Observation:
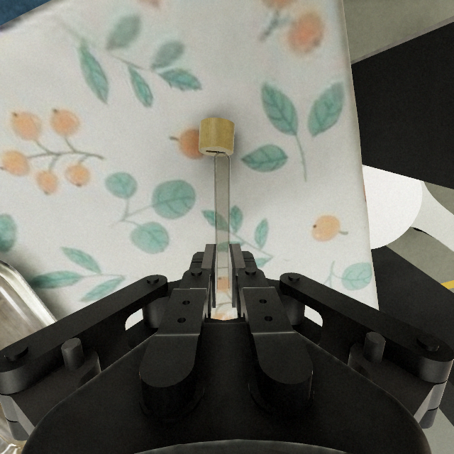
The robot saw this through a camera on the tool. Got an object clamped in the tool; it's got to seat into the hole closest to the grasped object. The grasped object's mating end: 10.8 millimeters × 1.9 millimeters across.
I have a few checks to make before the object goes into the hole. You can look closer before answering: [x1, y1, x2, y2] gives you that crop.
[180, 110, 280, 210]
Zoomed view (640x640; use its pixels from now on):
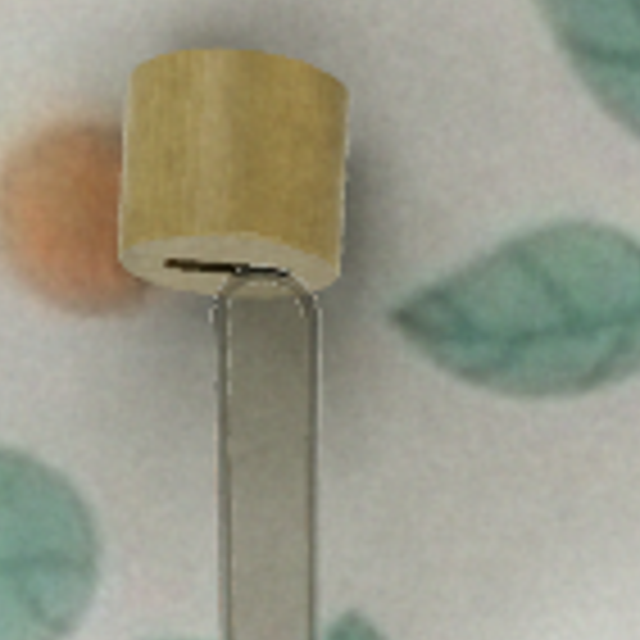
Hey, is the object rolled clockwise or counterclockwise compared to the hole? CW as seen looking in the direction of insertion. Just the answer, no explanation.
Clockwise
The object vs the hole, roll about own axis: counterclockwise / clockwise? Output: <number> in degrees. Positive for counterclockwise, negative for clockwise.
-13.7
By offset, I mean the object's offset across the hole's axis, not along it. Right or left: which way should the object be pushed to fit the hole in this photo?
It should be pushed to the left.
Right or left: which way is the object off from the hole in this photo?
It's off to the right.
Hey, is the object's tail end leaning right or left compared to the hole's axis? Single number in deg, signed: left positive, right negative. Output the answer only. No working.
-3.7
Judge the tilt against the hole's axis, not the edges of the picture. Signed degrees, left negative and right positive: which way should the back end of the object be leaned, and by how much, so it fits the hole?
-3.7°
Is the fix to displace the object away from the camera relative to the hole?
Yes
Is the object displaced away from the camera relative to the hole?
No
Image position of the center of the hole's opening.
(228,269)
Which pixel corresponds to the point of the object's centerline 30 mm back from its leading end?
(267,571)
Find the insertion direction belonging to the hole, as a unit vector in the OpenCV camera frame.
[0.06, -1.00, -0.03]
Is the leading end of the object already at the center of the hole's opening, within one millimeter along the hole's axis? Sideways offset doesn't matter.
Yes
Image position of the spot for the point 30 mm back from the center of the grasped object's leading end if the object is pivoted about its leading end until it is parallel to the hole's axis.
(247,572)
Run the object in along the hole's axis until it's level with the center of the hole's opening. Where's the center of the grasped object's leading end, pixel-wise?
(266,259)
